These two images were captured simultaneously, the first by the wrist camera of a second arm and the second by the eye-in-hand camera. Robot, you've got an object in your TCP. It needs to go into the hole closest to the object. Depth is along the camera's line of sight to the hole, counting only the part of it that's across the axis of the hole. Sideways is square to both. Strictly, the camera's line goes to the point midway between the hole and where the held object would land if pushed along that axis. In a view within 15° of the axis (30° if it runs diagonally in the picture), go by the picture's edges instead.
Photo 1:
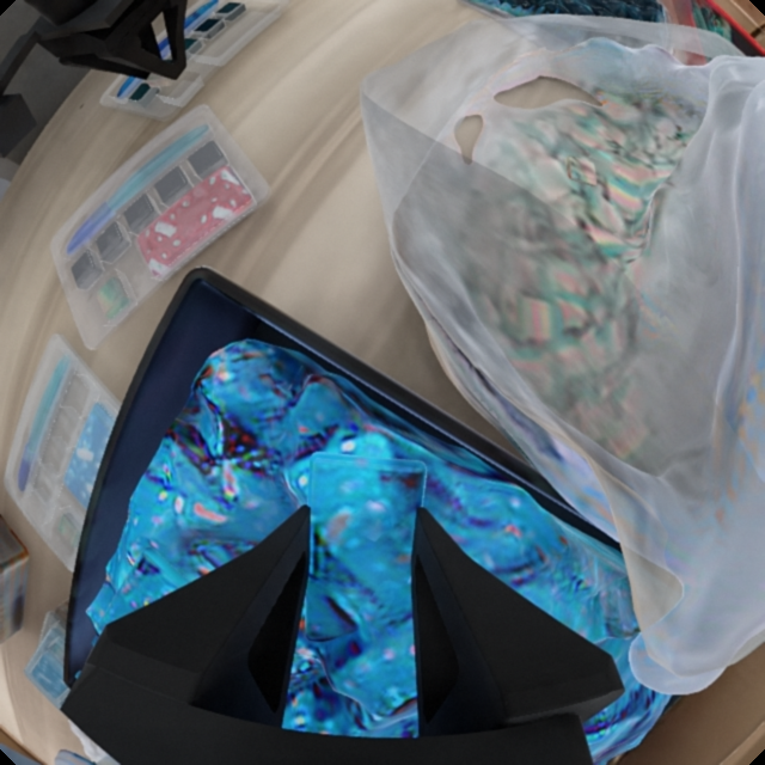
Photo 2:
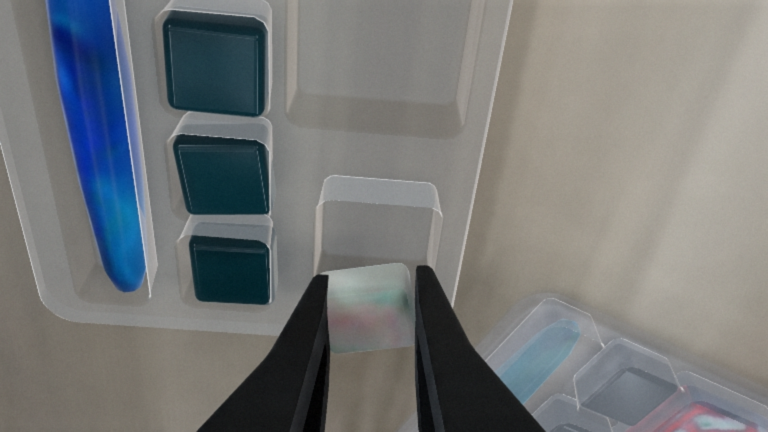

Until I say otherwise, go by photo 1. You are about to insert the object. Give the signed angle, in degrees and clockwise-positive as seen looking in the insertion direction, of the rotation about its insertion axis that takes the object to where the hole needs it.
+15°

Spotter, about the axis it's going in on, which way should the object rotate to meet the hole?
Clockwise

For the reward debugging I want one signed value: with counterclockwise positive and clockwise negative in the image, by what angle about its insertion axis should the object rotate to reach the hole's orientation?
-15°

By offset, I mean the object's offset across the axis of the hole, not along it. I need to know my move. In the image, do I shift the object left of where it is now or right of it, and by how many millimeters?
Right of it, 4.0 mm

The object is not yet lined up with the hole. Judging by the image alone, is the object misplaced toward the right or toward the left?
Toward the left
